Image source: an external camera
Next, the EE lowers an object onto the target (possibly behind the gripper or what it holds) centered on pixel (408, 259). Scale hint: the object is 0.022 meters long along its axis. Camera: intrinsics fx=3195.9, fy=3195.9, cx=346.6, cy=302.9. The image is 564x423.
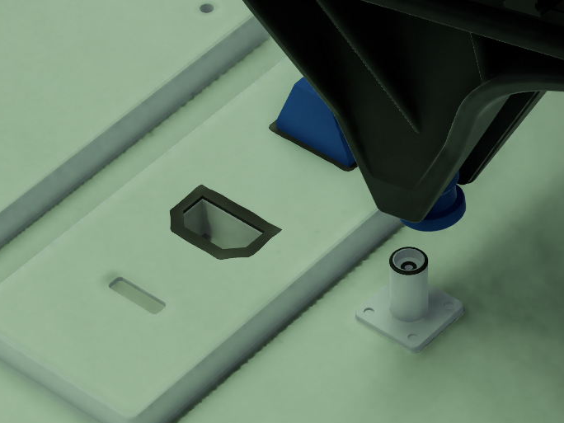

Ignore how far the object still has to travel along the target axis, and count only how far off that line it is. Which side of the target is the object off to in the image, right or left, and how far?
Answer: Right, 5.1 mm
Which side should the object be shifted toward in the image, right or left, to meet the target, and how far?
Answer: Left, 5.1 mm
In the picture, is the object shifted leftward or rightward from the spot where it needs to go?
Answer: It's shifted rightward.
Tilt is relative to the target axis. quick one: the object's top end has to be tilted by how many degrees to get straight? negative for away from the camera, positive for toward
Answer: +5°
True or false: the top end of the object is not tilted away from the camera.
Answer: False
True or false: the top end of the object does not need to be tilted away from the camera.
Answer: True
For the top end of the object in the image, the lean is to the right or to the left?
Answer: left
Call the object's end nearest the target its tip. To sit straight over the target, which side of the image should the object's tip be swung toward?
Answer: Left
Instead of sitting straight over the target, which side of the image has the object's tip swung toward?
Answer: Right
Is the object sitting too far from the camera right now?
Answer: Yes
